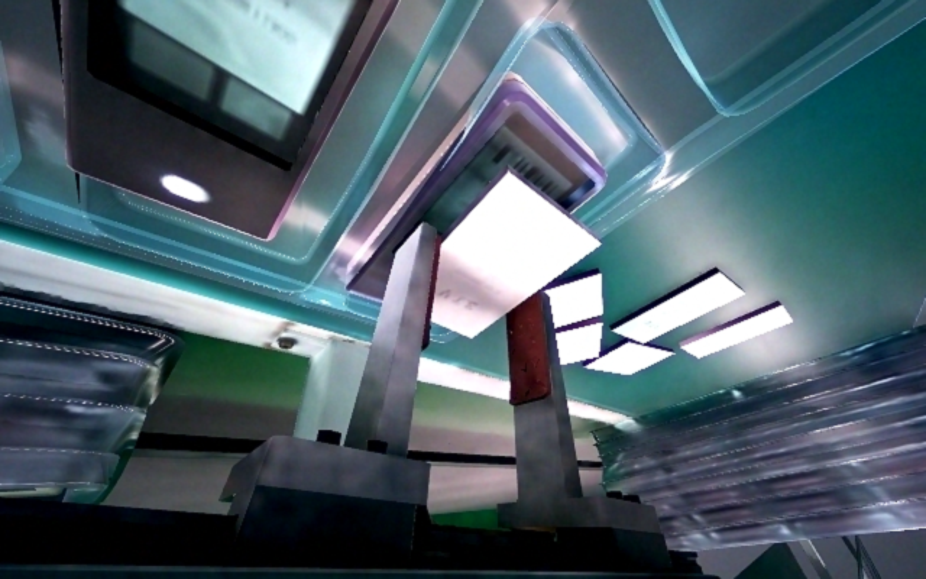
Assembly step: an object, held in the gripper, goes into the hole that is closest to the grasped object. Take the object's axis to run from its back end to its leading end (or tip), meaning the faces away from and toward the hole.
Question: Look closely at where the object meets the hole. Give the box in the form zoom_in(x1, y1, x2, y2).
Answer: zoom_in(330, 40, 690, 400)
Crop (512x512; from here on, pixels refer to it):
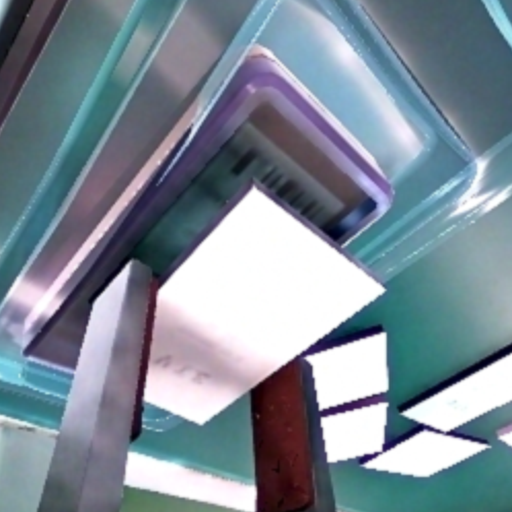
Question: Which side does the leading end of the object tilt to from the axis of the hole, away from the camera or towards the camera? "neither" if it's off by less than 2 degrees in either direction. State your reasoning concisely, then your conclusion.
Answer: If it were straight, the object would be seen about 50° from end-on
It's seen about 44° from end-on
Its back end leans 50 - 44 = 6° towards the camera, so its leading end points away from the camera
=> Away
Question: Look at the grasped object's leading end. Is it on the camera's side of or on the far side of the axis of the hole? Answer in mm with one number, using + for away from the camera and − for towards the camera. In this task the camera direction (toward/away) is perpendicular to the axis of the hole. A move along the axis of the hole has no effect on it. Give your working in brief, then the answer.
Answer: Leading end at [219, 322], hole at [224, 256]
Gap along the axis ≈ 17.1 mm
Pushed straight in, it lands at [209, 275]
Its miss has a component of 15.0 px away from the camera
Scale that way ≈ 2.72 px/mm
Offset = 15.0 / 2.72 = 5.5 mm
=> 5.5
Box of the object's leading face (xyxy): [82, 174, 380, 413]
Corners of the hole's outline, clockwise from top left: [264, 95], [381, 205], [201, 351], [84, 302]
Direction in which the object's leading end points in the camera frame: [-0.03, -0.74, 0.67]
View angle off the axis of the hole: 43 degrees
